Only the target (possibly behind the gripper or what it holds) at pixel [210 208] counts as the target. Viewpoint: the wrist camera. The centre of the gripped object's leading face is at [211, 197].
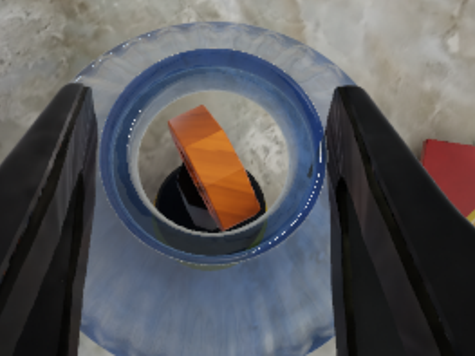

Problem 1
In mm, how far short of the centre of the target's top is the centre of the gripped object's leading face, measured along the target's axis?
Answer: Can't tell exactly when looking along the axis: roughly 0 to 15 mm. A look from the side would help.
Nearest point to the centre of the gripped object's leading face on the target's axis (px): [210, 206]
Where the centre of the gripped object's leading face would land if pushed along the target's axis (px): [211, 199]
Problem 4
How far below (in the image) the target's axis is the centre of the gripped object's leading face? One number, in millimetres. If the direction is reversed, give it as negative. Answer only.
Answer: -2
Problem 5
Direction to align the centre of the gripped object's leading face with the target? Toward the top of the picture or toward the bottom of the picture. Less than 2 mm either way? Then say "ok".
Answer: Down
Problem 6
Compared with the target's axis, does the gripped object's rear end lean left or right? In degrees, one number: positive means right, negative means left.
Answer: 0
